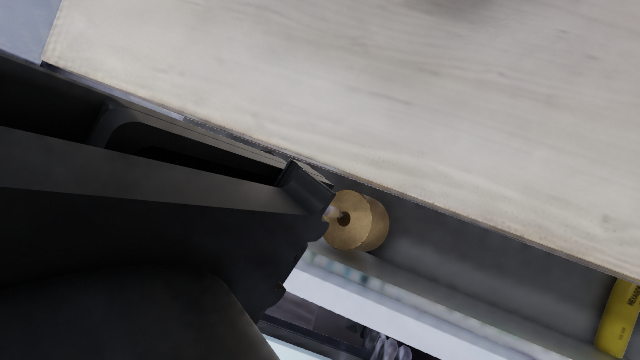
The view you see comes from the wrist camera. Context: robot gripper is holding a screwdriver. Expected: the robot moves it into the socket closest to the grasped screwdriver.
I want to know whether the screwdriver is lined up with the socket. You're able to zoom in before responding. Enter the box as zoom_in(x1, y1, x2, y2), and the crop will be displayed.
zoom_in(290, 160, 390, 260)
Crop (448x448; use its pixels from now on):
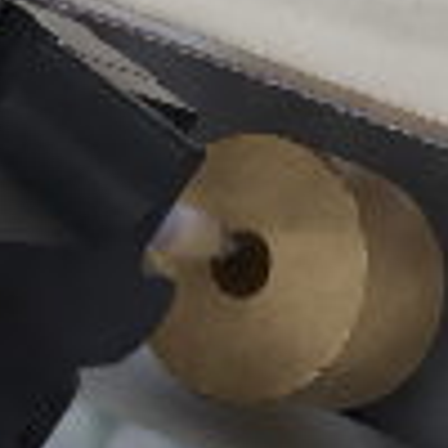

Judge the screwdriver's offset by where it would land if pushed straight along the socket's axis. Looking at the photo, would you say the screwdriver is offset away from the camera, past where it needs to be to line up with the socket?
Yes

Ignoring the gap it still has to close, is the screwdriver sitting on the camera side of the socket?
No

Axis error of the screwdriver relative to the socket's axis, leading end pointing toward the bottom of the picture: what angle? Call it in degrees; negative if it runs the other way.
0

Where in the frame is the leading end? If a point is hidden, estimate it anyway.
x=235, y=246

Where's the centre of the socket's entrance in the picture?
x=240, y=264

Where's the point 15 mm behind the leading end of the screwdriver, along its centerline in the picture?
x=195, y=235

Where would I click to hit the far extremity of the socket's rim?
x=212, y=257

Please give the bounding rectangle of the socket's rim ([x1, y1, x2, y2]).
[211, 229, 271, 299]

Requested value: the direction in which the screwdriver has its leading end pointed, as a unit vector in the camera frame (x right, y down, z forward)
[0.58, 0.24, 0.78]

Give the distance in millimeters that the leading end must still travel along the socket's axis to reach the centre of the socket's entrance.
0 mm

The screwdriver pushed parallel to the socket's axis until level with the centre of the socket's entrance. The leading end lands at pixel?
x=236, y=246

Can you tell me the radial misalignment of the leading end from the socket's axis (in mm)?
4
